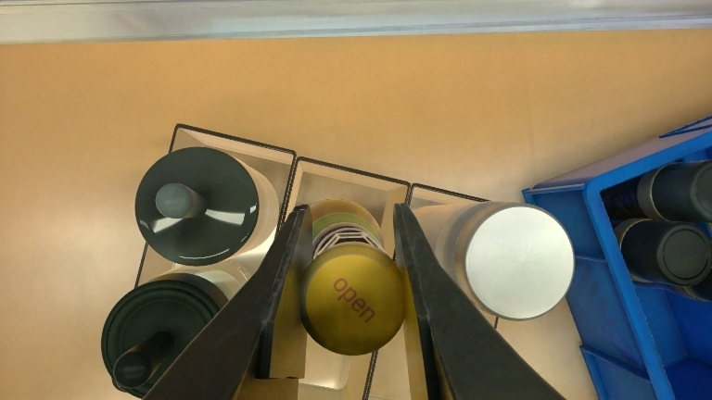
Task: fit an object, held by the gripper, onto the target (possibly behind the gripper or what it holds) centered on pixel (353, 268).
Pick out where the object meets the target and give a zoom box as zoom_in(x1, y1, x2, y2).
zoom_in(240, 170, 450, 380)
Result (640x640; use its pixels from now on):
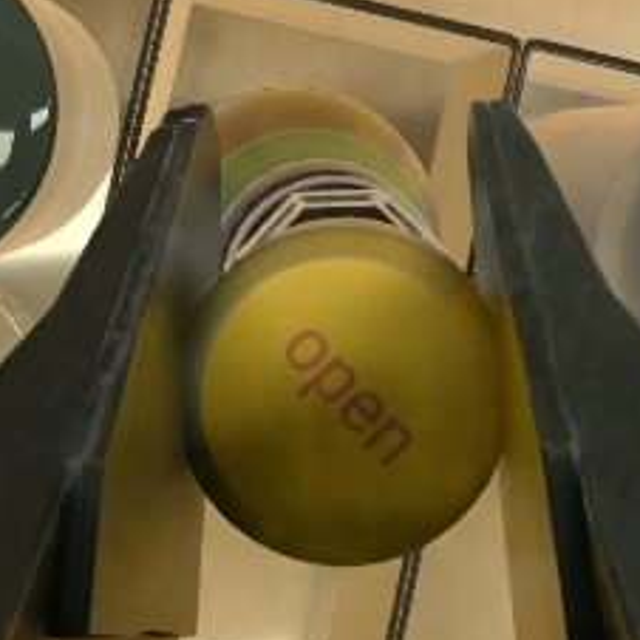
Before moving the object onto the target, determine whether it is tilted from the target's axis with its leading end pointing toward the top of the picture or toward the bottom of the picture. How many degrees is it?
Up, 0.9°
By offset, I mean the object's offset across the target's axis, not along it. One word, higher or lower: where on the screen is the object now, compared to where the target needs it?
lower
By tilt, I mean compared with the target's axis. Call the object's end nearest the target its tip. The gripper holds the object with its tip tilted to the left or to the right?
The tip is tilted to the right.
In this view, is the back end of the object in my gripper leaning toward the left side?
Yes
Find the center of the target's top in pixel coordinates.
[346, 301]
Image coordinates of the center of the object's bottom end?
[345, 373]
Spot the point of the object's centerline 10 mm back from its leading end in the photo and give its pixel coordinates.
[342, 393]
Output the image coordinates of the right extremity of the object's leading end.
[501, 373]
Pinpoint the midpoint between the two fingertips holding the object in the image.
[337, 105]
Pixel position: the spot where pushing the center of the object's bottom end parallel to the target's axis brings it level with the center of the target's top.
[332, 349]
